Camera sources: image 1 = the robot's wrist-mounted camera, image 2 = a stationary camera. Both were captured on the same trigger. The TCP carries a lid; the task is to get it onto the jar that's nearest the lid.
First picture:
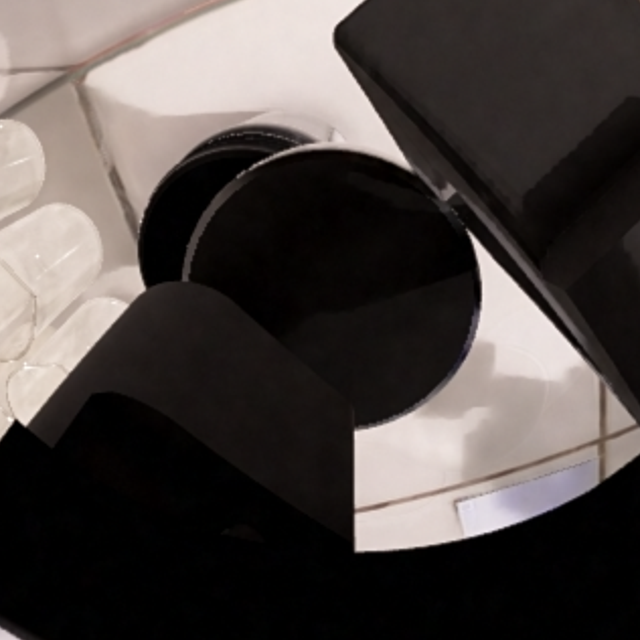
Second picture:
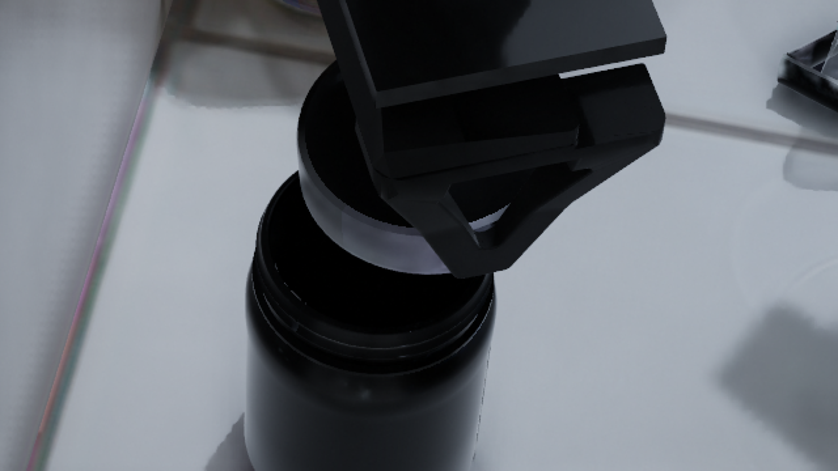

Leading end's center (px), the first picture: (333, 281)
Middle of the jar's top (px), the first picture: (242, 265)
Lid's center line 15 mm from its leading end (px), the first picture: (328, 305)
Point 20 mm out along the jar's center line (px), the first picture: (223, 300)
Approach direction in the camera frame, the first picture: [-0.01, -0.39, 0.92]
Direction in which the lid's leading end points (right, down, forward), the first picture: [0.03, -0.33, 0.94]
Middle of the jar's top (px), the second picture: (376, 238)
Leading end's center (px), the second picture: (428, 169)
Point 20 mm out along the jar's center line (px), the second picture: (380, 190)
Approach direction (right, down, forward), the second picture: [-0.06, 0.58, 0.81]
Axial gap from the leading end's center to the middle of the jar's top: 4.4 mm
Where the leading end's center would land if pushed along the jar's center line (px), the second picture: (427, 179)
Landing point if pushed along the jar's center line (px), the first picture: (334, 273)

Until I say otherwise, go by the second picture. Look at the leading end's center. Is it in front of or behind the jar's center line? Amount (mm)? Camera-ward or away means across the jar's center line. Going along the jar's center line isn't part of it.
Behind, 19.8 mm

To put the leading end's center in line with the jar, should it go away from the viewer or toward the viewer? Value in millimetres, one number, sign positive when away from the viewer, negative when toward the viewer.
-19.8

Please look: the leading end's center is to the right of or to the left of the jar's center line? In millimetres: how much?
Right, 11.4 mm

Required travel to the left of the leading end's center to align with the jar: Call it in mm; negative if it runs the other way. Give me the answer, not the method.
11.4

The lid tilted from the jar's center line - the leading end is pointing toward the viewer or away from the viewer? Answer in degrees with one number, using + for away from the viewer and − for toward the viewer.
1

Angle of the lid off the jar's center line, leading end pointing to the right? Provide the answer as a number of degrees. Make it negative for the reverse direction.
5

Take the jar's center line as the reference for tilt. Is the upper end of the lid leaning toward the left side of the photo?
Yes
